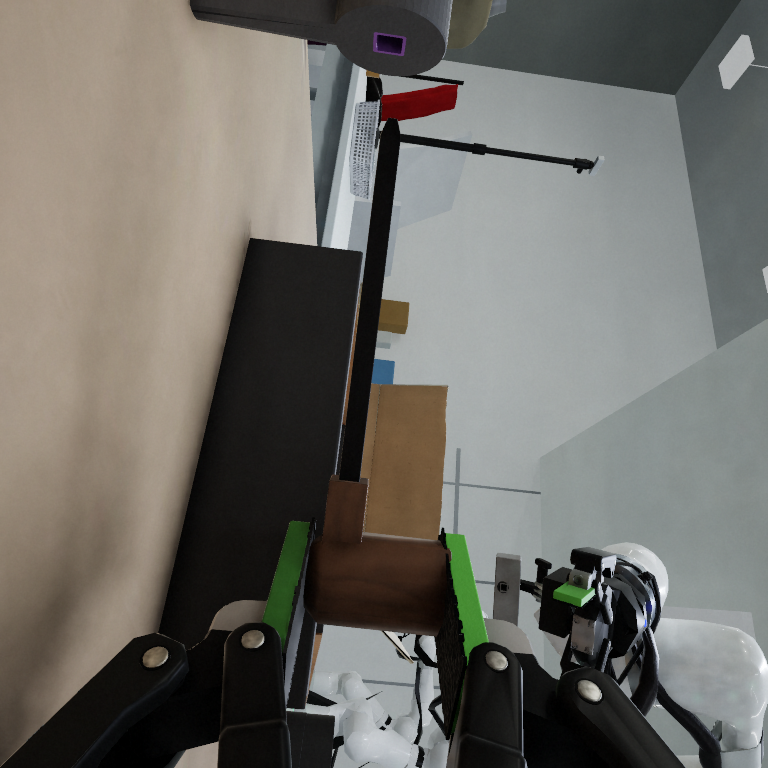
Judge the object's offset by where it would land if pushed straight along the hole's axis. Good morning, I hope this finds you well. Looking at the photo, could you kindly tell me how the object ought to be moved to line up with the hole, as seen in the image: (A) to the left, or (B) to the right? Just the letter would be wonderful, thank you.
A

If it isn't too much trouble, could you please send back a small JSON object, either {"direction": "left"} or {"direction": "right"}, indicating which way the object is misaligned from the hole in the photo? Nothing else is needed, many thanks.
{"direction": "right"}

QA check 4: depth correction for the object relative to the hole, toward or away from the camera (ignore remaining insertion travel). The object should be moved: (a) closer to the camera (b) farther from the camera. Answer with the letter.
b

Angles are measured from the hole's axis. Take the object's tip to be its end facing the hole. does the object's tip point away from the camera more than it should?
yes
